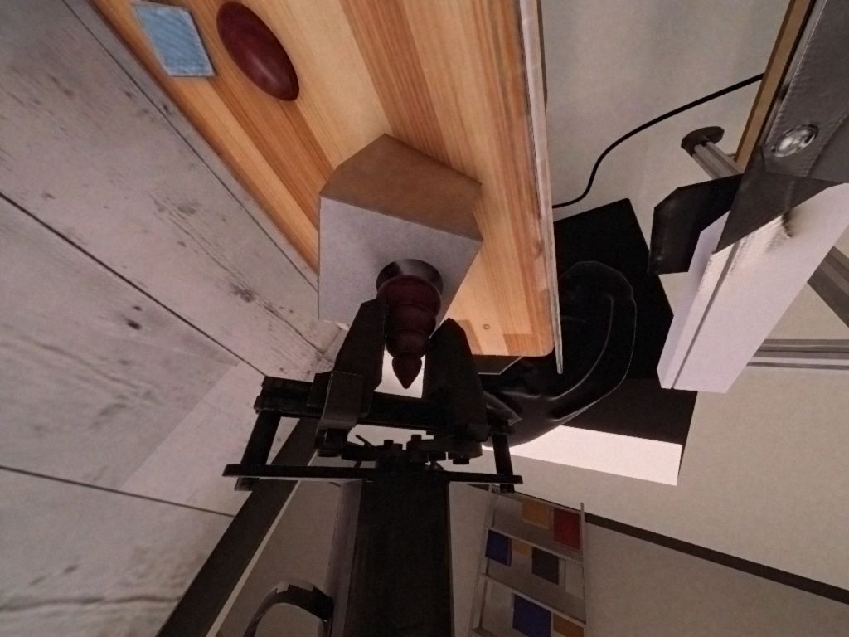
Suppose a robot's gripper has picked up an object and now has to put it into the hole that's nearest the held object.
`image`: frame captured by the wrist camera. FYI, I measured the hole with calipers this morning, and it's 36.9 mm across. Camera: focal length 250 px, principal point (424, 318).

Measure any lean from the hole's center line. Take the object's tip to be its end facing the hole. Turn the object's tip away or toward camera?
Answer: away
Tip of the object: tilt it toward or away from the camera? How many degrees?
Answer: Away, 9°
